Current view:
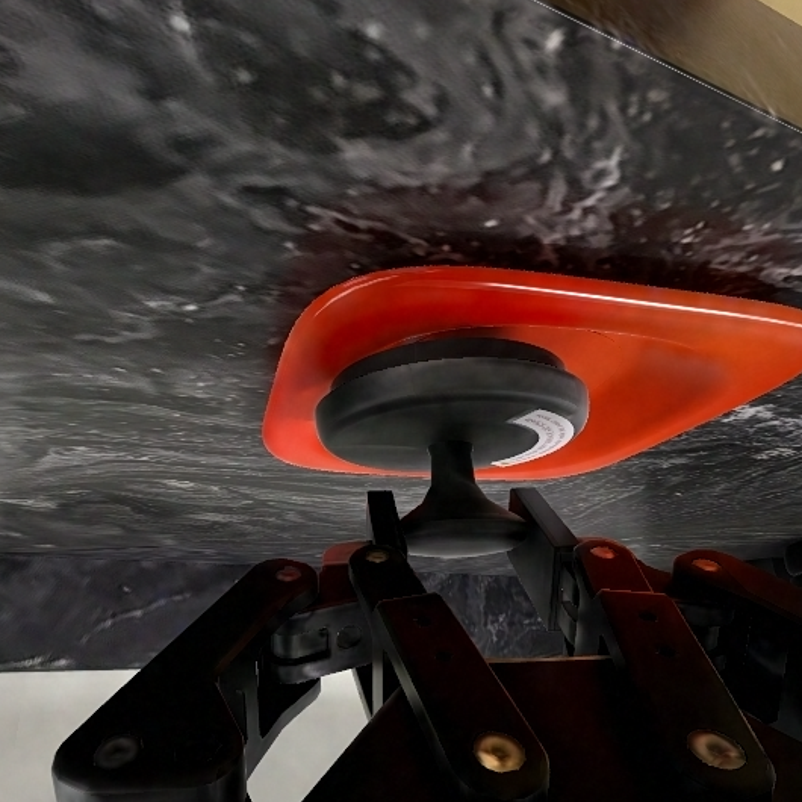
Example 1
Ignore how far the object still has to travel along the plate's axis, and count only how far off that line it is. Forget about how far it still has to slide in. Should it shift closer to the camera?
No
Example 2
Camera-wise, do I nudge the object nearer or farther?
farther
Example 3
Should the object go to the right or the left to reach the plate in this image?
The right
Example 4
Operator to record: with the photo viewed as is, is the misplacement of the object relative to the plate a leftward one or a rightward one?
Leftward
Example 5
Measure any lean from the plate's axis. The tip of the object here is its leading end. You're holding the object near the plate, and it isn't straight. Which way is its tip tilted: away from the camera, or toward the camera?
toward
